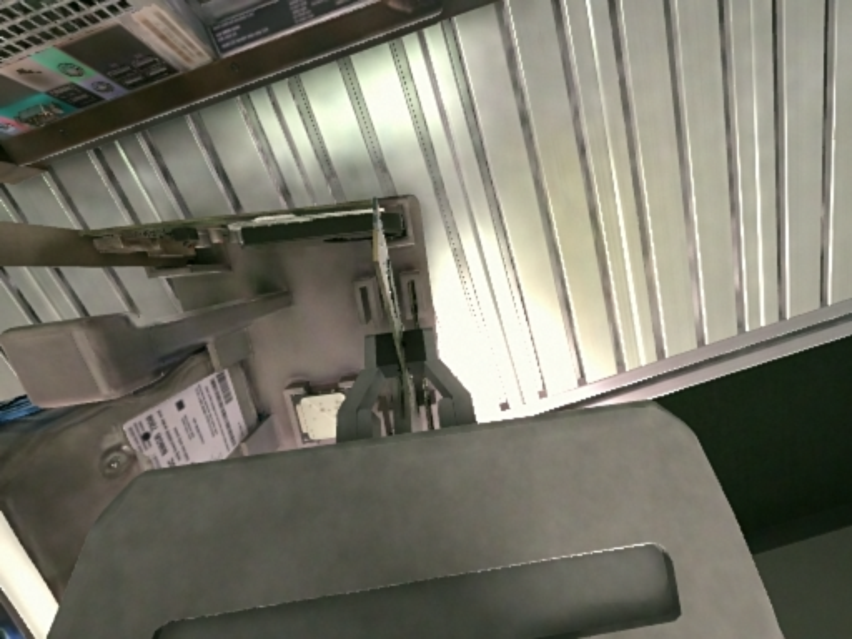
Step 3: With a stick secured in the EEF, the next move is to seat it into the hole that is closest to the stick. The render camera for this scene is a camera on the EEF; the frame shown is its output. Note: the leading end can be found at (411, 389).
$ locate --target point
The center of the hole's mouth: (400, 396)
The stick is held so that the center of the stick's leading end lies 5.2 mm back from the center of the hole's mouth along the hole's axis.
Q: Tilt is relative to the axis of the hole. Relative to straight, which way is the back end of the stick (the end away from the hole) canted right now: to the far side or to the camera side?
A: Camera side
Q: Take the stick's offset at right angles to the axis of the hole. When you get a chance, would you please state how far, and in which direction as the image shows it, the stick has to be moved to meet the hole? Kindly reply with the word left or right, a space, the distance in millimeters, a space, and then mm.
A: left 8.8 mm
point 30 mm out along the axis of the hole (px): (393, 375)
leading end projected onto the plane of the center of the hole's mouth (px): (412, 393)
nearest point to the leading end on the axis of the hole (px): (399, 393)
